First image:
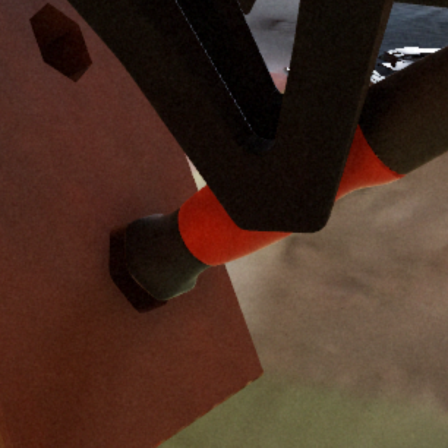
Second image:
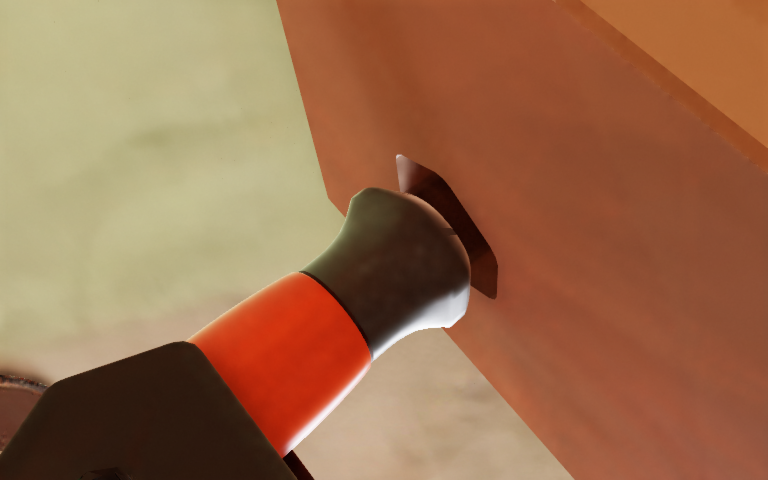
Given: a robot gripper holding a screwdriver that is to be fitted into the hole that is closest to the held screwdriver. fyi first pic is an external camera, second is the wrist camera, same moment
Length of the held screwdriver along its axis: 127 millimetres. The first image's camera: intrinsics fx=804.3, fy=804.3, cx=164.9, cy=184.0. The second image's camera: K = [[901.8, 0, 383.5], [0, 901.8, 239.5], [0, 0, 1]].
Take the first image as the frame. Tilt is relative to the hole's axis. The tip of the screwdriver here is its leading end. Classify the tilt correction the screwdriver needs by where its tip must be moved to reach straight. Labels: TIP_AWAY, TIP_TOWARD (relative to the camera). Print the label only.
TIP_TOWARD
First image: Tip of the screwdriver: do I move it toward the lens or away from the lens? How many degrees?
Toward the lens, 4.4°
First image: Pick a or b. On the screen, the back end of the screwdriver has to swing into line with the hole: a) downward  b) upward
a
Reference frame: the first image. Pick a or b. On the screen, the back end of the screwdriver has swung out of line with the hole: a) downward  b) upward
b
